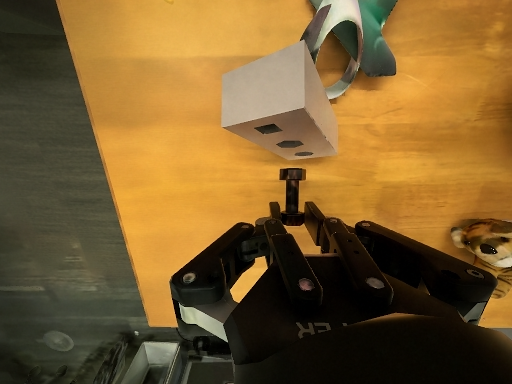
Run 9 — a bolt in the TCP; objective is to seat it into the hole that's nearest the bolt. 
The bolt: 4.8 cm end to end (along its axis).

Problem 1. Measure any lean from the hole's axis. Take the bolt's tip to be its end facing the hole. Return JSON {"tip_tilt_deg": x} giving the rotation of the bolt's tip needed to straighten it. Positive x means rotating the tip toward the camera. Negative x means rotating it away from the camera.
{"tip_tilt_deg": -6}
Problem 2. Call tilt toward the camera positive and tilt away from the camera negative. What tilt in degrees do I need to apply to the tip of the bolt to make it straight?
-6°
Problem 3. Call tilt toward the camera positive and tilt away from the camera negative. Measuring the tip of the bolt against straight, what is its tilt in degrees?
+6°
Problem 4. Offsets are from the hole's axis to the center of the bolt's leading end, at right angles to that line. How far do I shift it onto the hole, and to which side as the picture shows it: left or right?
2.5 mm to the left
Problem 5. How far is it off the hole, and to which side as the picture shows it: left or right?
2.5 mm to the right
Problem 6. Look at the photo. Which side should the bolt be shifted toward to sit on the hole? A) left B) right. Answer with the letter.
A
